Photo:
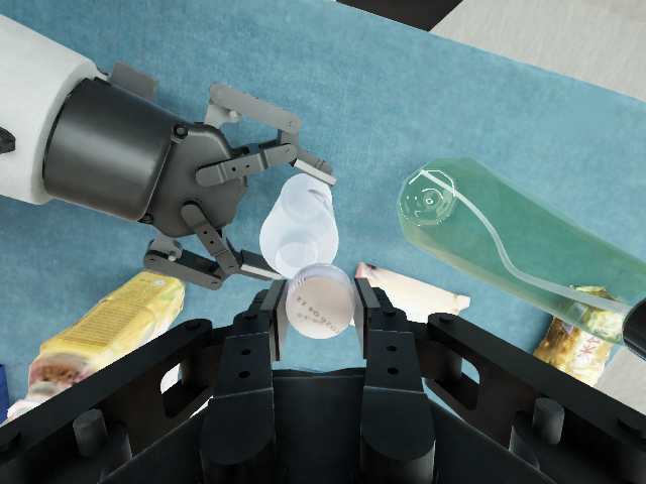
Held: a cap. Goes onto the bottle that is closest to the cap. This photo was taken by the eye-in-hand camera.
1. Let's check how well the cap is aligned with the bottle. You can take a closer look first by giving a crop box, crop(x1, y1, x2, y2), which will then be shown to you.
crop(260, 210, 400, 350)
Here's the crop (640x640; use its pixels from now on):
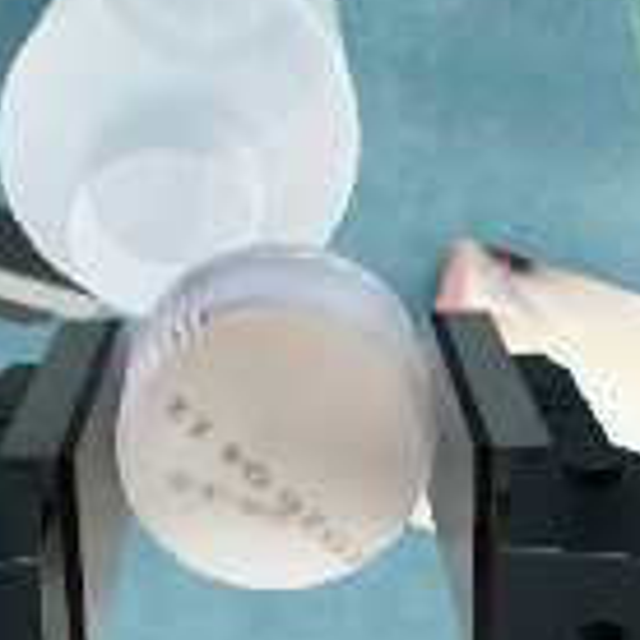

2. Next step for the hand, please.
Swing the cap's rear end 6.9° away from the camera, pivoting on its leading end. Shift the cap 14.5 mm left and 3.0 mm toward the camera. Then guide it straight on.

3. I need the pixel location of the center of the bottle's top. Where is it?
(163, 237)

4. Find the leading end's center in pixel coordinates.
(276, 382)

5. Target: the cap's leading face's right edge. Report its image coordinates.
(424, 390)

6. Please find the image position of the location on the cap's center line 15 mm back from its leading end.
(277, 439)

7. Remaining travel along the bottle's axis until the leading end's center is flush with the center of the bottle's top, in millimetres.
32.9 mm

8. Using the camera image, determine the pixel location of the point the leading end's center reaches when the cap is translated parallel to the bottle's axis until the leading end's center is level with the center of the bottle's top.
(271, 262)

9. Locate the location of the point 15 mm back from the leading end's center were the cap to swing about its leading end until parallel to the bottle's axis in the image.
(279, 455)
